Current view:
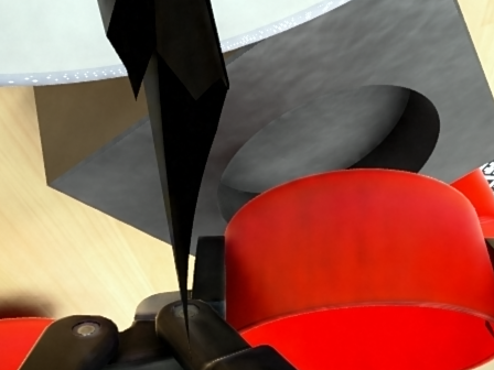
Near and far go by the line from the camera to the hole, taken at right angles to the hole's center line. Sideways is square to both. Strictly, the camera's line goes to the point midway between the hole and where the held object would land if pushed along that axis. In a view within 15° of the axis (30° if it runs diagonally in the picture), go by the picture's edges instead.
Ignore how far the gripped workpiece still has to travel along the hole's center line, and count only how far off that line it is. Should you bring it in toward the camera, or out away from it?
Out away from it
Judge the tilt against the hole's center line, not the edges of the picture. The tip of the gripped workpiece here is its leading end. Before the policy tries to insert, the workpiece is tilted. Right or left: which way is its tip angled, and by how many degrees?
Right, 16.4 degrees
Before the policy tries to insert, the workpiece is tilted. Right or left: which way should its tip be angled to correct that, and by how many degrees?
Left, 16.4 degrees
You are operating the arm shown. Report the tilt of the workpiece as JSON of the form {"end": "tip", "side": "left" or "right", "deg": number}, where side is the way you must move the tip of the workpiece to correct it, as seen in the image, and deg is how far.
{"end": "tip", "side": "left", "deg": 16.4}
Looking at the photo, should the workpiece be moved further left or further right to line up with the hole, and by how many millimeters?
Further right, 3 mm
